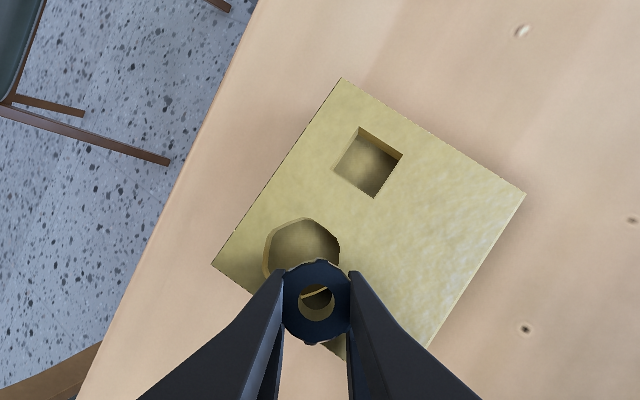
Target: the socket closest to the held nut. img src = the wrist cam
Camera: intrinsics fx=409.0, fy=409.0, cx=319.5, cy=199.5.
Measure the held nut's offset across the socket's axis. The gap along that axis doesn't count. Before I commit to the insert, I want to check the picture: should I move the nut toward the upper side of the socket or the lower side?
Move it toward the upper side in the picture.
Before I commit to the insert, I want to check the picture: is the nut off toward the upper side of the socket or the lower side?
It's off toward the lower side in the picture.
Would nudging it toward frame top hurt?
No
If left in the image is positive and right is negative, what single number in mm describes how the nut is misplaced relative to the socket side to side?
-5 mm
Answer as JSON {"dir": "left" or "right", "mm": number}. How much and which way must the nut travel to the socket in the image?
{"dir": "left", "mm": 5}
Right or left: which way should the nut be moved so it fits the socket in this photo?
left
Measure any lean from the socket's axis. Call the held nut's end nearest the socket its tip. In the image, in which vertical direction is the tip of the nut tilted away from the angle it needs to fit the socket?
Up
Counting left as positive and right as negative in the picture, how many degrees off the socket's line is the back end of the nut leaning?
-3.7°
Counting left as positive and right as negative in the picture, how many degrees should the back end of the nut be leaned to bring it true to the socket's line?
3.7°
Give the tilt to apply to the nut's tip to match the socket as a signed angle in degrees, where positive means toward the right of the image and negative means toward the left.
+3.7°
